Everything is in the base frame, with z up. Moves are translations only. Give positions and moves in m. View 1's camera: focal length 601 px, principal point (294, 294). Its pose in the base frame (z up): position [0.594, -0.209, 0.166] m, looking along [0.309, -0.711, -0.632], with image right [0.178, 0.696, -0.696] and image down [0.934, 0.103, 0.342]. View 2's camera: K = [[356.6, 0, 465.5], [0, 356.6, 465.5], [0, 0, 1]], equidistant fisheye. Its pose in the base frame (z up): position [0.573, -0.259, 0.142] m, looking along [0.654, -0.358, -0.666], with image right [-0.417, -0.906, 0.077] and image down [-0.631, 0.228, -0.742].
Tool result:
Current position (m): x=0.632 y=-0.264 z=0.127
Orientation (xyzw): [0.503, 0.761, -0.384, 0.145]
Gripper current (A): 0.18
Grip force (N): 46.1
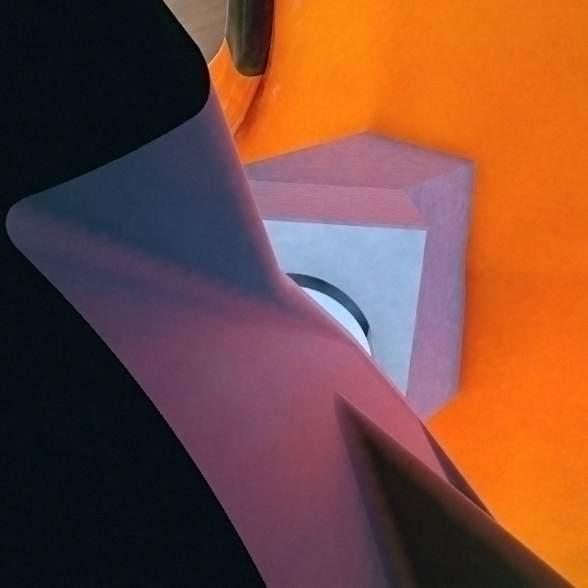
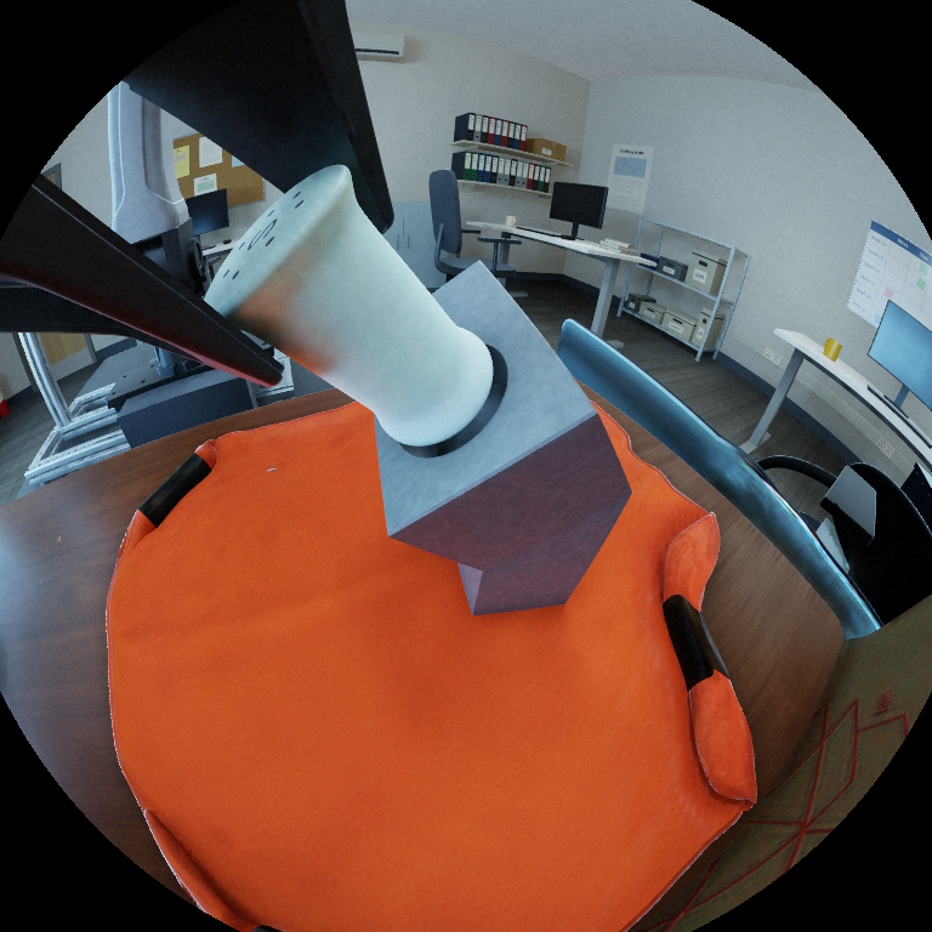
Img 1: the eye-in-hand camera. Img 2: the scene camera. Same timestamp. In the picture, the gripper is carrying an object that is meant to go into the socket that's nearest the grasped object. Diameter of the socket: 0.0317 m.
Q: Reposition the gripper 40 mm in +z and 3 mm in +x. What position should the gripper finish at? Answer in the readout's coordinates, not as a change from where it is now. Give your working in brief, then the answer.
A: Now at x=0.632 y=-0.264 z=0.127
Move by x=0.003 y=0.000 z=0.040
x: 0.632 + 0.003 = 0.635
y: -0.264 + 0.000 = -0.264
z: 0.127 + 0.040 = 0.167
Answer: x=0.635 y=-0.264 z=0.167

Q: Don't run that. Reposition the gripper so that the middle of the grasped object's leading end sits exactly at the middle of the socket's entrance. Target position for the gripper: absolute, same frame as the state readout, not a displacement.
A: x=0.632 y=-0.267 z=0.124
